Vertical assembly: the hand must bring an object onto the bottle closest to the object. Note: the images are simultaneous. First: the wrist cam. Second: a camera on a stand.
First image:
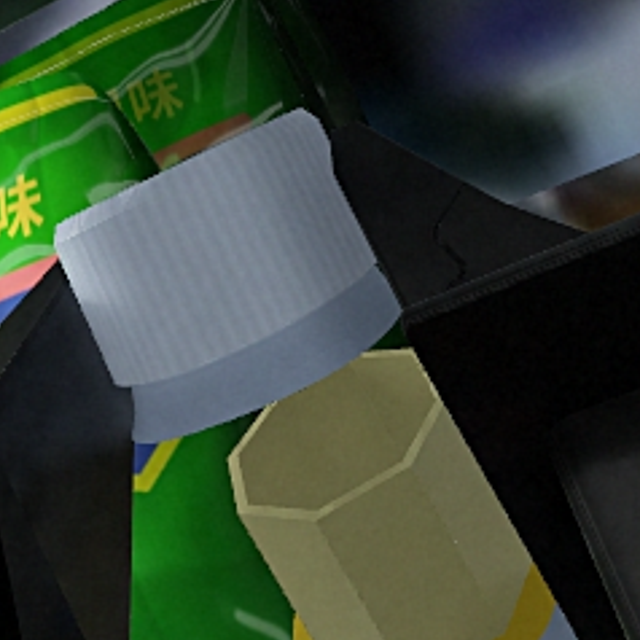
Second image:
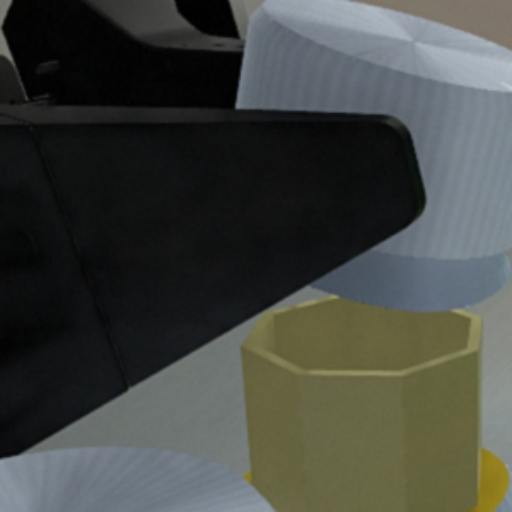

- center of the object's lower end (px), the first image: (271, 360)
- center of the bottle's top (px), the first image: (333, 426)
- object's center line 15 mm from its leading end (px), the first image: (218, 248)
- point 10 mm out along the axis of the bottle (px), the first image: (295, 359)
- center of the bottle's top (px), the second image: (367, 330)
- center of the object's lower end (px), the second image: (370, 242)
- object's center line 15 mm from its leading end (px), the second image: (394, 132)
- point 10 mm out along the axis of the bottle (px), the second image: (365, 257)
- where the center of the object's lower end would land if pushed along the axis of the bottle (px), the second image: (372, 323)
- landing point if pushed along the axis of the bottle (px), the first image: (314, 435)

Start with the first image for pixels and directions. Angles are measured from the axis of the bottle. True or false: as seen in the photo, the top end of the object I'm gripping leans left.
False

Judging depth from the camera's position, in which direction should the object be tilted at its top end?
Toward the camera's position

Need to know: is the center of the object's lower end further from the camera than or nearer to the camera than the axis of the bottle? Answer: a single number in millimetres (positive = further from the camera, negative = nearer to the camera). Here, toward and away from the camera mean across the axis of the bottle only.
0

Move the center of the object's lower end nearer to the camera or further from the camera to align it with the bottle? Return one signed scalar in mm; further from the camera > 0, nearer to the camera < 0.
0

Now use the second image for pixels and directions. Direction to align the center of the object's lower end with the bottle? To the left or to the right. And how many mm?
1 mm left

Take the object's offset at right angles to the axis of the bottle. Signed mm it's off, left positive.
-1 mm
